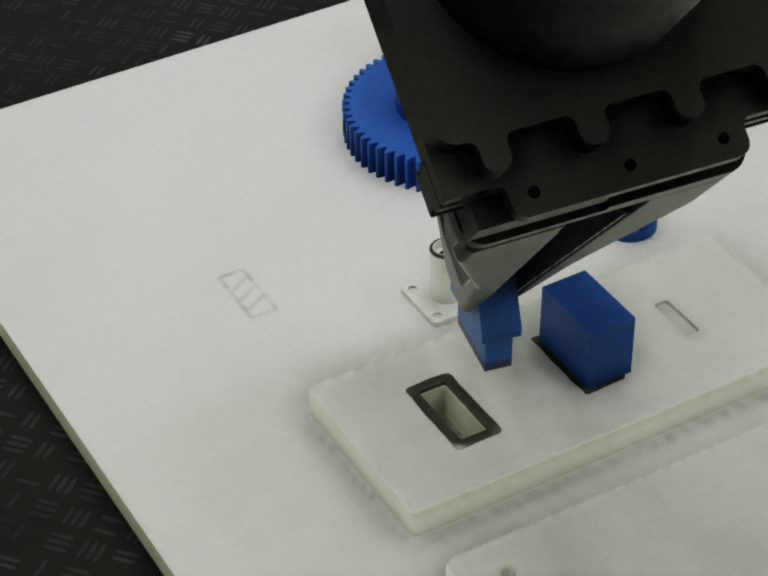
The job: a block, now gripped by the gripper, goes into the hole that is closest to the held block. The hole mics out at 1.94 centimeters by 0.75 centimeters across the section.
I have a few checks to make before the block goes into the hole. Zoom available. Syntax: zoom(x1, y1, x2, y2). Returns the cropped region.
zoom(360, 270, 580, 490)
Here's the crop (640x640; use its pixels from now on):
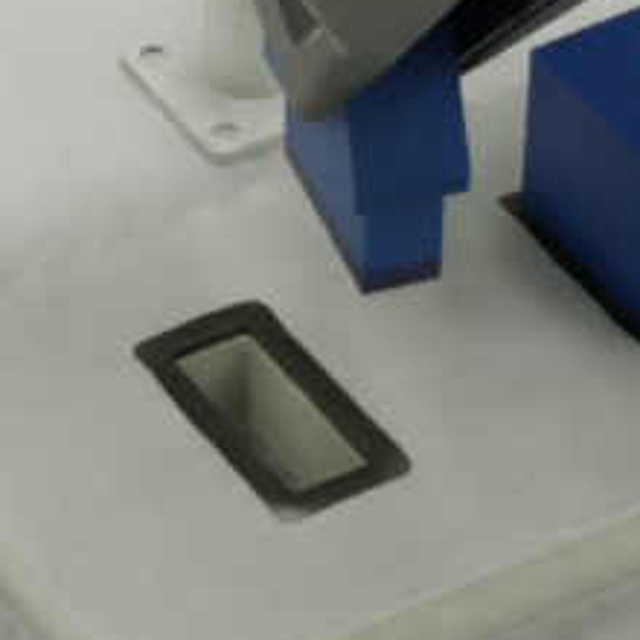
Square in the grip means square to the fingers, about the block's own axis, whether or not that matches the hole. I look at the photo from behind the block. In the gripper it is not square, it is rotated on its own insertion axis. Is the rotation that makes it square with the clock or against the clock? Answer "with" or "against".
against
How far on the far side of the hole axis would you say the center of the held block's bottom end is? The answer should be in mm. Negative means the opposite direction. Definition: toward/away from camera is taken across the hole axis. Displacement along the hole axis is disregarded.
8.1
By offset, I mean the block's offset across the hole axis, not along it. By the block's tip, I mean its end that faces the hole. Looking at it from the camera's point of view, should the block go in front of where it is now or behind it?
front
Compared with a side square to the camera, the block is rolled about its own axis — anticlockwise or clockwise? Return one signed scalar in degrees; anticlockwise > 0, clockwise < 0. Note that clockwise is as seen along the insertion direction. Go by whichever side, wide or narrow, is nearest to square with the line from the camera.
21
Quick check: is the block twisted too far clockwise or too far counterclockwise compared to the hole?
clockwise
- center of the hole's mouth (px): (269, 407)
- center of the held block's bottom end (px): (361, 215)
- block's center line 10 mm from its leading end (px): (364, 117)
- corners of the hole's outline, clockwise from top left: (167, 354), (247, 322), (374, 461), (293, 494)
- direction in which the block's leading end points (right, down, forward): [0.00, 0.78, 0.62]
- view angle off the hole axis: 48°
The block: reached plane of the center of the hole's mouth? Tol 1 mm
no
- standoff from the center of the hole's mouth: 13.3 mm
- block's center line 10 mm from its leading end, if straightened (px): (362, 117)
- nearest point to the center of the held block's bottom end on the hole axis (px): (270, 281)
